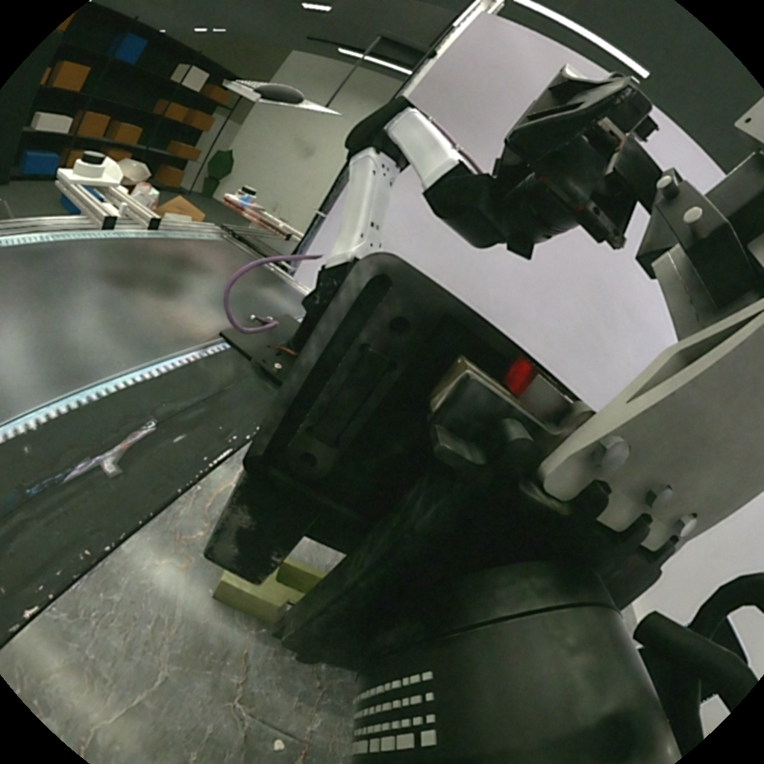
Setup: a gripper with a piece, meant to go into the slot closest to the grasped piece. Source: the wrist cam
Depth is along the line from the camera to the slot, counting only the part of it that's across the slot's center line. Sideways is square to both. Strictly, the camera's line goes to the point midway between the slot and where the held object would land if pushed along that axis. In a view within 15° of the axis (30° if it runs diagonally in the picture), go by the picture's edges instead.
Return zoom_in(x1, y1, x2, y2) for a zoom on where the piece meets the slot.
zoom_in(200, 440, 460, 700)
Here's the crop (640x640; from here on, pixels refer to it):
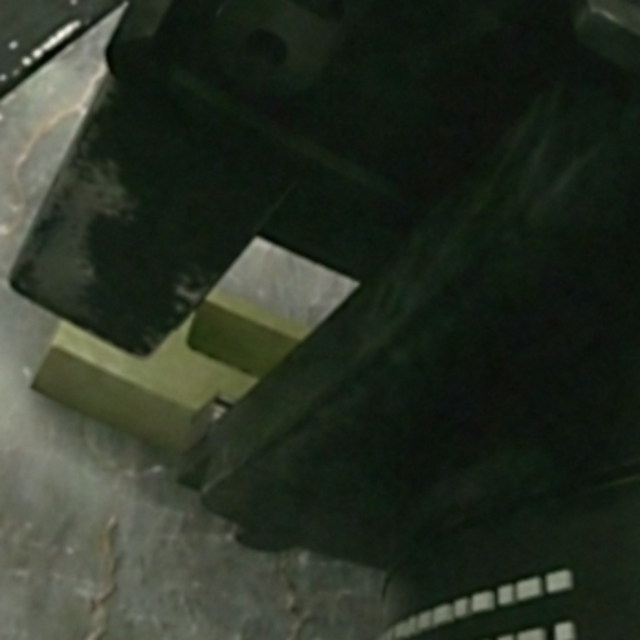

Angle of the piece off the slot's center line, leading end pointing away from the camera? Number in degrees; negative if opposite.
7

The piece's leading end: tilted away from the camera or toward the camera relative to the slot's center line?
away

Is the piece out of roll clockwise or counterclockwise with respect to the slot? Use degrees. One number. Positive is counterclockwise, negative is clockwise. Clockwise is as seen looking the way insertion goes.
0

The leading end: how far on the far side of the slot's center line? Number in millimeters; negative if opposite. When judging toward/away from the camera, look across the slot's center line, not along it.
13

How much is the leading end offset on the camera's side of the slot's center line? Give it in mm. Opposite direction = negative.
-13

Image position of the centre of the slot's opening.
(332, 379)

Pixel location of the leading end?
(326, 250)

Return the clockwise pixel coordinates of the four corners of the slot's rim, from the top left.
(200, 296), (463, 398), (460, 447), (183, 346)

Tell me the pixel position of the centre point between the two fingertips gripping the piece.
(476, 98)

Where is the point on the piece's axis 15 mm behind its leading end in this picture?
(351, 229)

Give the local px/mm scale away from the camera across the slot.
3.0

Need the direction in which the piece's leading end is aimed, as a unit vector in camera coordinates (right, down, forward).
[-0.52, 0.68, 0.51]

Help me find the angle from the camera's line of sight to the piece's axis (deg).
33°

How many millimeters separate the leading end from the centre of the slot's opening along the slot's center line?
21 mm

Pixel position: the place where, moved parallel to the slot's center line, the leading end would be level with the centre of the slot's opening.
(293, 283)

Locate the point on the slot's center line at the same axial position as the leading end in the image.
(370, 351)
